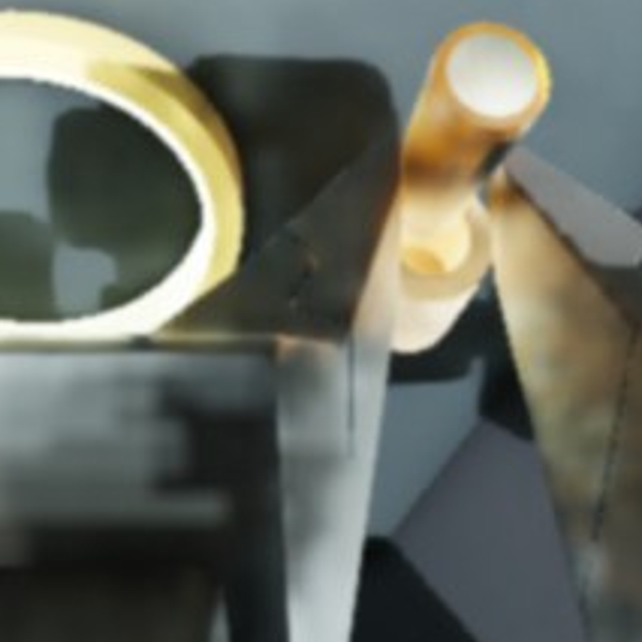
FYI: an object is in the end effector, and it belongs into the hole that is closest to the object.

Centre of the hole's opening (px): [431, 235]
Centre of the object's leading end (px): [423, 198]
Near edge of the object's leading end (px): [410, 234]
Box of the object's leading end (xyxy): [385, 162, 461, 237]
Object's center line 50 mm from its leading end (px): [492, 74]
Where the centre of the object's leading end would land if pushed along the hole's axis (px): [417, 218]
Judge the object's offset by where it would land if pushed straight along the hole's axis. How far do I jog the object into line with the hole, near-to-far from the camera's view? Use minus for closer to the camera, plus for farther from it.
-2.2 mm
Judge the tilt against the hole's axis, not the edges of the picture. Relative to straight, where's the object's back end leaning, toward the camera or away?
It's leaning toward the camera.
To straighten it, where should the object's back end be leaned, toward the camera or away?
It should be leaned away from the camera.
